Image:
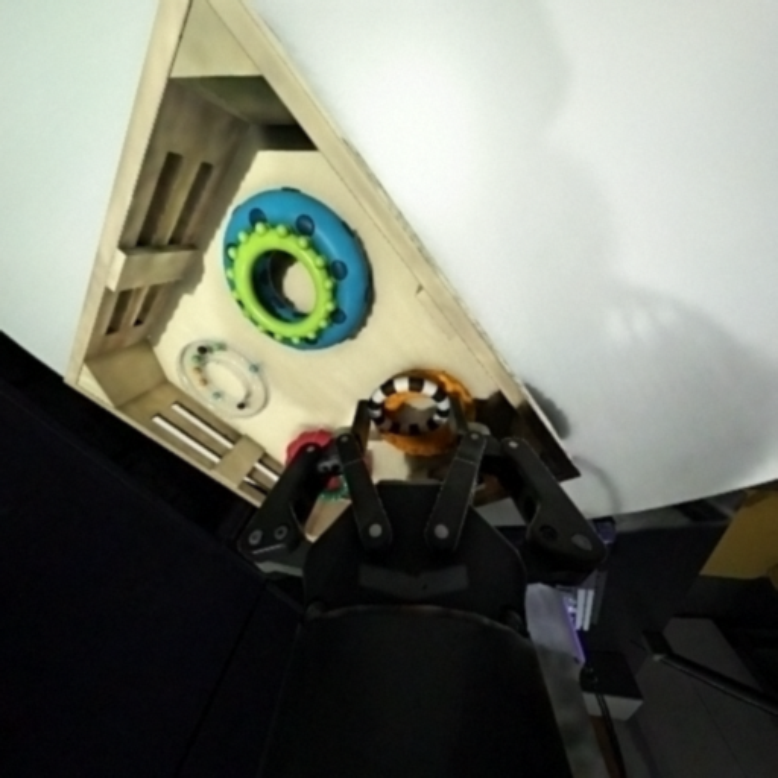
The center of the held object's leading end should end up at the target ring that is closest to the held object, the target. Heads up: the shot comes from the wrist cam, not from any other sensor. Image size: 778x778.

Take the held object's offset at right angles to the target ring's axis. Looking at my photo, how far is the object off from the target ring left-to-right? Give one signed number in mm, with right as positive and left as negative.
-11.7 mm
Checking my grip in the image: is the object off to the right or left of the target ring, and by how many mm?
Left, 11.7 mm
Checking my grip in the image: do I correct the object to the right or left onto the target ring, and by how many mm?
Right, 11.7 mm
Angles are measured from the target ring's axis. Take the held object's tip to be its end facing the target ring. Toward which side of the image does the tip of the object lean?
Left
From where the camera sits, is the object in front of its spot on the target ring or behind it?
in front
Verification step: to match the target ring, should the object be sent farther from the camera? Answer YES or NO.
YES
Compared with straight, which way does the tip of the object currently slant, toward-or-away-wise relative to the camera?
Toward the camera
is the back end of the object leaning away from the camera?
yes
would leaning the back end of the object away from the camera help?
no
